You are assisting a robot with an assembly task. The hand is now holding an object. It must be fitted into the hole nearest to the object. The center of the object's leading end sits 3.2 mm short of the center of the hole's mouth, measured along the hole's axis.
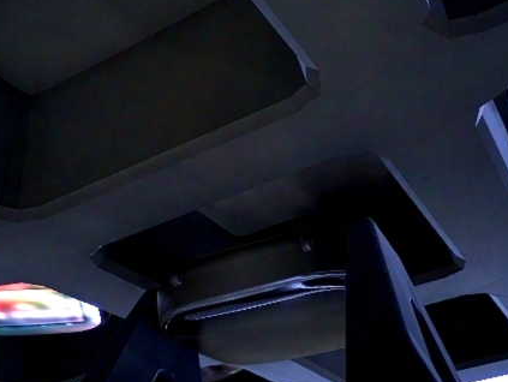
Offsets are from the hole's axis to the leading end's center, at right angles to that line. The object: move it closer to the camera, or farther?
Farther
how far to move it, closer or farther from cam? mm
farther, 4 mm
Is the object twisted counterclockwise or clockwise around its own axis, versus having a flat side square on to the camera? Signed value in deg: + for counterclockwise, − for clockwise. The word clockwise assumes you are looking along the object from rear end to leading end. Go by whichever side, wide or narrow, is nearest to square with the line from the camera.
14
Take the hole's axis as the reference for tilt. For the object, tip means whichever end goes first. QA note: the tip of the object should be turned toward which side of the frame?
Right
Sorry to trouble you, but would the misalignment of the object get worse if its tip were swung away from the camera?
No
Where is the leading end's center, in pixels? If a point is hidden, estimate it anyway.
[278, 272]
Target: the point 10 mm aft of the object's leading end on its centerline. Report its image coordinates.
[287, 321]
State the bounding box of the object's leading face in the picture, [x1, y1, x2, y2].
[150, 211, 384, 316]
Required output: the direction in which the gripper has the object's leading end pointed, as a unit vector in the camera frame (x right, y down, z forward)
[-0.12, -0.82, 0.56]
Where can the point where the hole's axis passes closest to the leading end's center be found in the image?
[294, 277]
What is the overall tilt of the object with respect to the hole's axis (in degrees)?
4
